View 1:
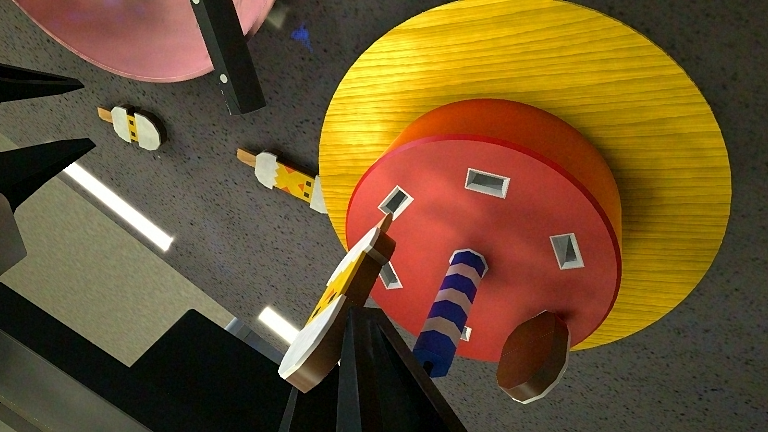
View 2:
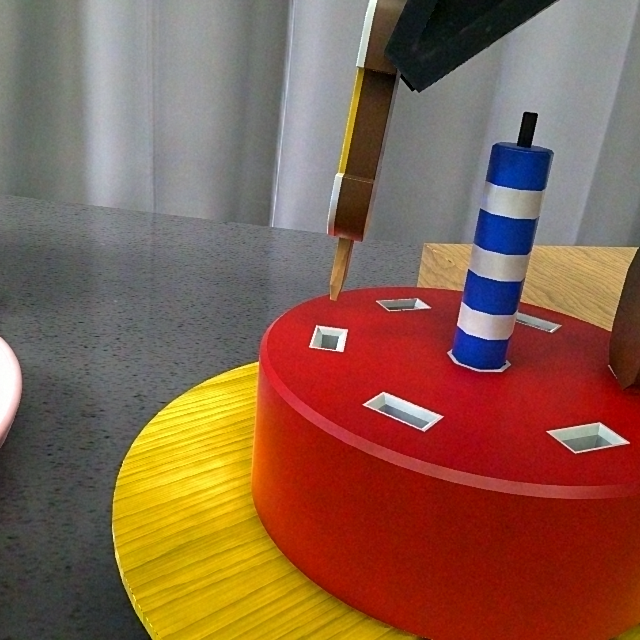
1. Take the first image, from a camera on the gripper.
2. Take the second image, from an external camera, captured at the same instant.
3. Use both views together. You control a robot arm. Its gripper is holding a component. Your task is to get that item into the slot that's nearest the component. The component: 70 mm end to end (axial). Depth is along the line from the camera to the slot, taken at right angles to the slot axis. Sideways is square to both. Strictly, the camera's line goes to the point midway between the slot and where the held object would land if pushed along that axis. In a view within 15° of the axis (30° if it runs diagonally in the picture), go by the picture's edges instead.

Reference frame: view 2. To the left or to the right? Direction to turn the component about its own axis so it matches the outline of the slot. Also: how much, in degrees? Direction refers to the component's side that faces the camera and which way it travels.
2° right

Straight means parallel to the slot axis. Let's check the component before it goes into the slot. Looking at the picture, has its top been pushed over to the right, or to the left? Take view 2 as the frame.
Right

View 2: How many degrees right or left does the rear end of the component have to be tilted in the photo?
5° left.

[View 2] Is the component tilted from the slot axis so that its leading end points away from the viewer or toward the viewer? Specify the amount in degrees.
0°
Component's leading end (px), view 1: (385, 218)
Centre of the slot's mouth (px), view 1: (395, 203)
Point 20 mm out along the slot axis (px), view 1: (374, 232)
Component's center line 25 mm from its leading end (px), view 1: (361, 263)
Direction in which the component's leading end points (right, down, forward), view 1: [0.30, -0.56, 0.77]
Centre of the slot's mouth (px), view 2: (329, 338)
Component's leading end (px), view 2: (335, 296)
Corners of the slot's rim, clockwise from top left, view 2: (320, 327), (343, 330), (339, 349), (314, 346)
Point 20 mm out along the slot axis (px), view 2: (338, 259)
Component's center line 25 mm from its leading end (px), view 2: (356, 192)
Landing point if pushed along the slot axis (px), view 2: (330, 337)
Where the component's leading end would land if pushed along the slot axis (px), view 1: (396, 203)

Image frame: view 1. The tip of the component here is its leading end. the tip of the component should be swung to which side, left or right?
right

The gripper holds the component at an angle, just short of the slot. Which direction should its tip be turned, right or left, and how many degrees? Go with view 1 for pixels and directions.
Right, 5 degrees
